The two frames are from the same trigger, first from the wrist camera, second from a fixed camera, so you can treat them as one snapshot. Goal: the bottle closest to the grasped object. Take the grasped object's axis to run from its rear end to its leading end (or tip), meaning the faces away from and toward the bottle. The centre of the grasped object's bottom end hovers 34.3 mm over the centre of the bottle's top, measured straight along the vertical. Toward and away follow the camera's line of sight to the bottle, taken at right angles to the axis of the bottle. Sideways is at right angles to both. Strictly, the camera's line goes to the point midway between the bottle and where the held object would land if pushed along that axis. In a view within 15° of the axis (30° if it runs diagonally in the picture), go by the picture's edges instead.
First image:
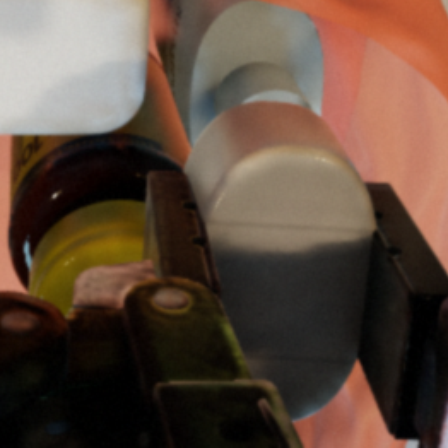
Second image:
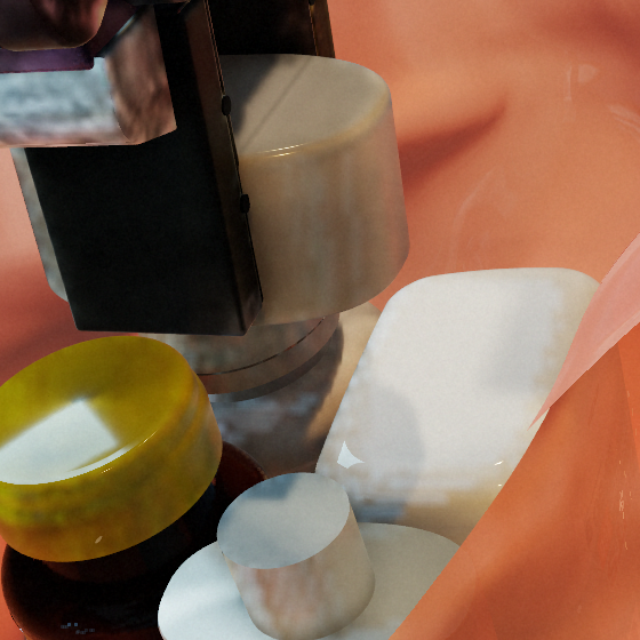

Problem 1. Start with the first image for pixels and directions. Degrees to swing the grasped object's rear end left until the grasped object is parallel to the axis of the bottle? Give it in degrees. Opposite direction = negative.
0
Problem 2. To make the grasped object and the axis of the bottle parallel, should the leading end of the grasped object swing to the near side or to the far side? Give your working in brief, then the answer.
If it were straight, the grasped object would be seen about 35° from end-on
It's seen about 28° from end-on
Its rear end leans 35 - 28 = 7° to the near side, so its leading end points to the far side
=> Near side
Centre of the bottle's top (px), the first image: (272, 131)
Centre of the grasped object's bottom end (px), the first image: (258, 230)
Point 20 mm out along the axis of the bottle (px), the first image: (297, 183)
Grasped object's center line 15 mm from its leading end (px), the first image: (274, 274)
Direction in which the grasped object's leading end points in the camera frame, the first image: [0.02, -0.26, 0.96]
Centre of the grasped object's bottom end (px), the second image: (223, 259)
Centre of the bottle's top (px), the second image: (282, 519)
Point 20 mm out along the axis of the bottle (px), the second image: (237, 402)
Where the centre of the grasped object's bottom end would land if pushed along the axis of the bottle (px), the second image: (299, 467)
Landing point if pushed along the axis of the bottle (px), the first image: (221, 135)
